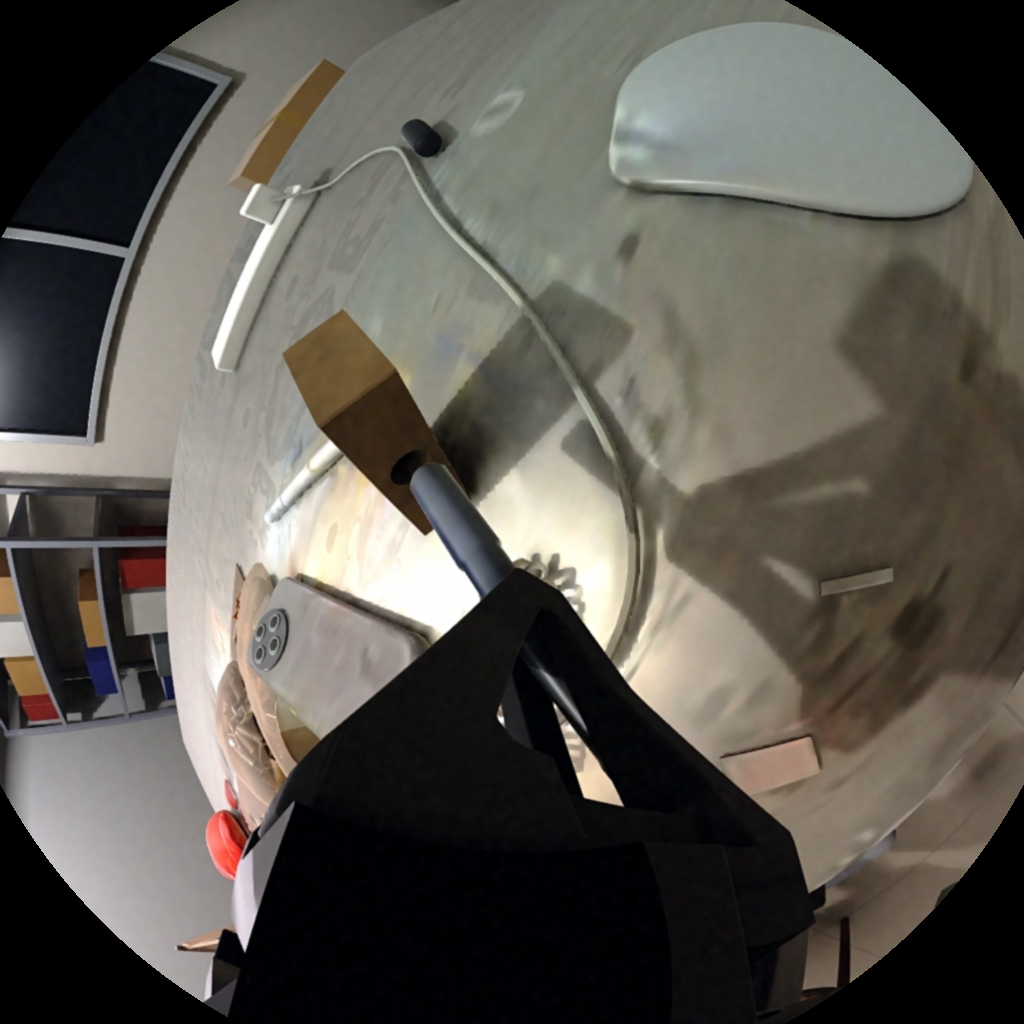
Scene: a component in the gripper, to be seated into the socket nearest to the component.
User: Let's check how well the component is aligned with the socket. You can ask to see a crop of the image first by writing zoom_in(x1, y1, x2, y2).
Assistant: zoom_in(340, 400, 530, 590)
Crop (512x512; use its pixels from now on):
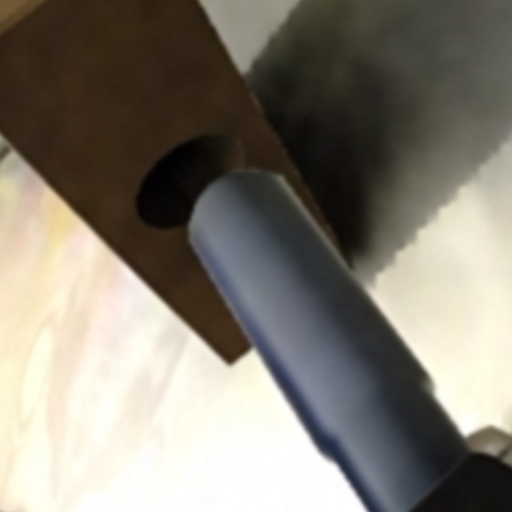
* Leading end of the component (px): (231, 201)
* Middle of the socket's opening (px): (191, 182)
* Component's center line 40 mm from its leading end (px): (407, 460)
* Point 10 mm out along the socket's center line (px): (230, 236)
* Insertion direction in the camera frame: [-0.60, -0.69, 0.40]
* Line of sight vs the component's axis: 48.1 degrees
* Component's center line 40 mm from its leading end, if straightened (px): (432, 462)
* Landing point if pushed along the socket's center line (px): (197, 156)

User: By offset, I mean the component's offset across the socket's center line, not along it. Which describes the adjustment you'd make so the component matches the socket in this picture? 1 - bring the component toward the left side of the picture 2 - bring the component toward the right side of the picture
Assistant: 1

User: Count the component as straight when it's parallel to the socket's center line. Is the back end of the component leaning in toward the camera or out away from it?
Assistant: toward

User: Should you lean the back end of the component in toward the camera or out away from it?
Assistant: away

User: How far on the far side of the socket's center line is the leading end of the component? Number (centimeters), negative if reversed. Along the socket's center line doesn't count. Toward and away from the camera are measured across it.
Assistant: -0.34

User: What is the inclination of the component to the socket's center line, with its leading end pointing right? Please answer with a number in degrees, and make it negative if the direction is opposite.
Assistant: 2.7

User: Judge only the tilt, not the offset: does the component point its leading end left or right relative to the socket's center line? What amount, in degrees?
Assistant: Right, 2.7 degrees
